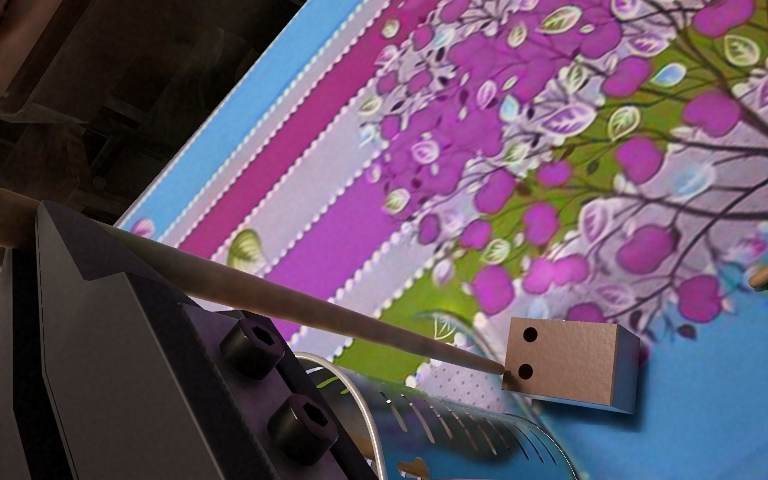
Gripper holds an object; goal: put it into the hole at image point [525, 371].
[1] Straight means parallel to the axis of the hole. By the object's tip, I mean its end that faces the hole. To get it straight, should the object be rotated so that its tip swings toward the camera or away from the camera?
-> Toward the camera
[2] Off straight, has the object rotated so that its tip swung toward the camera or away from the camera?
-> Away from the camera
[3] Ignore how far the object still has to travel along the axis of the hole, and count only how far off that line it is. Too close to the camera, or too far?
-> Too far.
